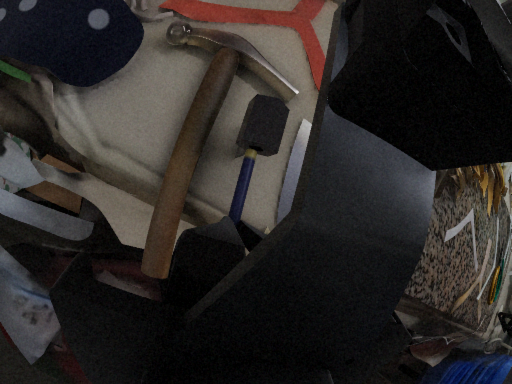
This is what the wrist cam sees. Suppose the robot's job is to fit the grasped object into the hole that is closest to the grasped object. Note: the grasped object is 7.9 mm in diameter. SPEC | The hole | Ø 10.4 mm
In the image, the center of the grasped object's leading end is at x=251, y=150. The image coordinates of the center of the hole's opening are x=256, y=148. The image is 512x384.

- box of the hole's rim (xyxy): [248, 145, 263, 151]
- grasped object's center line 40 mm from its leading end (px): x=236, y=207
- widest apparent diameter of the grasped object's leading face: 12 px
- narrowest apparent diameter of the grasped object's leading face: 5 px
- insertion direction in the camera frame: [0.28, -0.95, 0.12]
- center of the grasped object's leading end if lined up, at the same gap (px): x=254, y=152
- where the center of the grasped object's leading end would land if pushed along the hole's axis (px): x=253, y=146
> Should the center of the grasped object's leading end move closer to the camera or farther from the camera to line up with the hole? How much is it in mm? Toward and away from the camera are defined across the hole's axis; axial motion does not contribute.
Unclear from this view: somewhere between 3.0 mm closer and 8.0 mm farther. I'd look again from closer, or from another side.
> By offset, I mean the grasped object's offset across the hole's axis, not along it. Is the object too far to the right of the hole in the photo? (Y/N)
N
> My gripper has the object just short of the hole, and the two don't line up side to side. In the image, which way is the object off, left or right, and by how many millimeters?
Left, 2.3 mm
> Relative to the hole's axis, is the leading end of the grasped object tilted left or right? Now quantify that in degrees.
left, 2 degrees
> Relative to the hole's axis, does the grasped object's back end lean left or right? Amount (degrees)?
right, 2 degrees
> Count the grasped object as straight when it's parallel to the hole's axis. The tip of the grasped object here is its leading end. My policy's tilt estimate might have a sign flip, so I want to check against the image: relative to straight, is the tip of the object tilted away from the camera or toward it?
The tip is tilted away from the camera.
